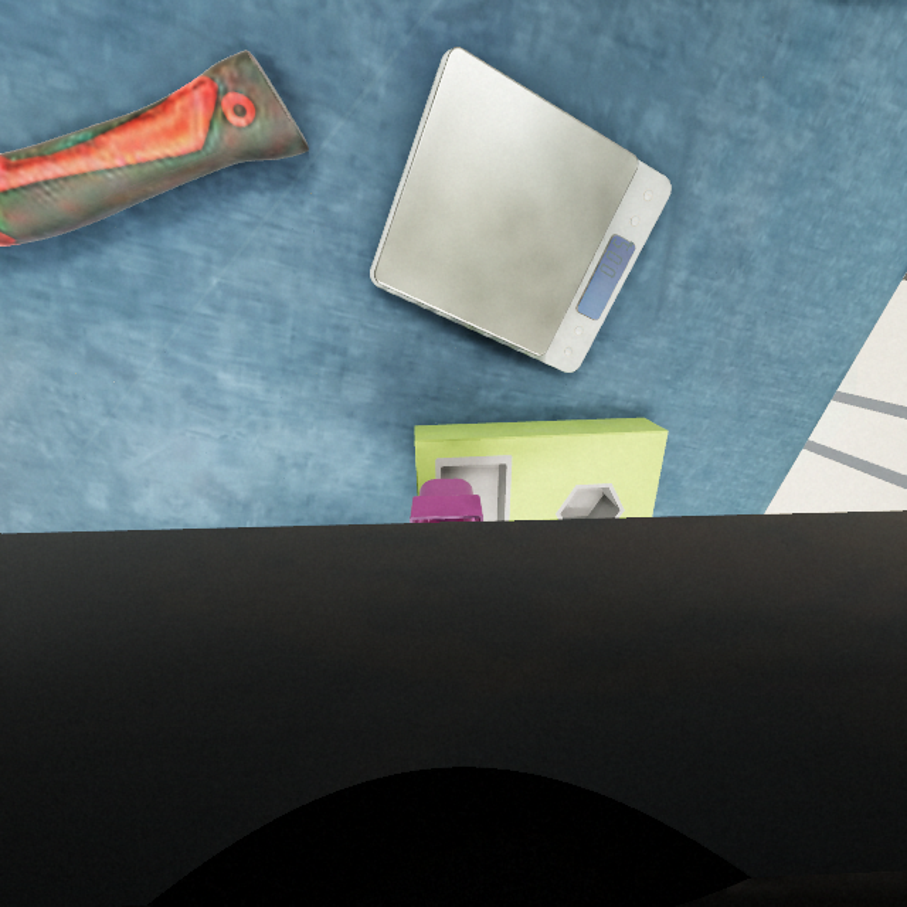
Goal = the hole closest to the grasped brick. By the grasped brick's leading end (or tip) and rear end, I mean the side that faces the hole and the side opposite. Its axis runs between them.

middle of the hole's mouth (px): (473, 518)
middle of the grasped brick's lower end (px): (447, 527)
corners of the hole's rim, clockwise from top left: (440, 466), (507, 463), (502, 564), (442, 568)
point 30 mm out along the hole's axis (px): (481, 547)
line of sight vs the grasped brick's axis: 34°
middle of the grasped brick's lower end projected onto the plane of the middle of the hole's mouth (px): (444, 510)
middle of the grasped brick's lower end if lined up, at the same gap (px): (477, 535)
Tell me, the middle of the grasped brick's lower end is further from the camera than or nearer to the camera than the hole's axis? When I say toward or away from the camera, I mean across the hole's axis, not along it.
nearer
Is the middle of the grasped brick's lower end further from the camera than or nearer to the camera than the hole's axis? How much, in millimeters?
9 mm nearer
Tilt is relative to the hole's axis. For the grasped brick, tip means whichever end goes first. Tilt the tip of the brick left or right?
Left
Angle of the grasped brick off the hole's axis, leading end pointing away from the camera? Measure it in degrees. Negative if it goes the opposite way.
-2
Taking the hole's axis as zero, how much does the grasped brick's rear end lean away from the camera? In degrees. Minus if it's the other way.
+2
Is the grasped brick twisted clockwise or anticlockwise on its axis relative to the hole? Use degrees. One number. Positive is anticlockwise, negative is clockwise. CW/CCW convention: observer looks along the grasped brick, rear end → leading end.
0
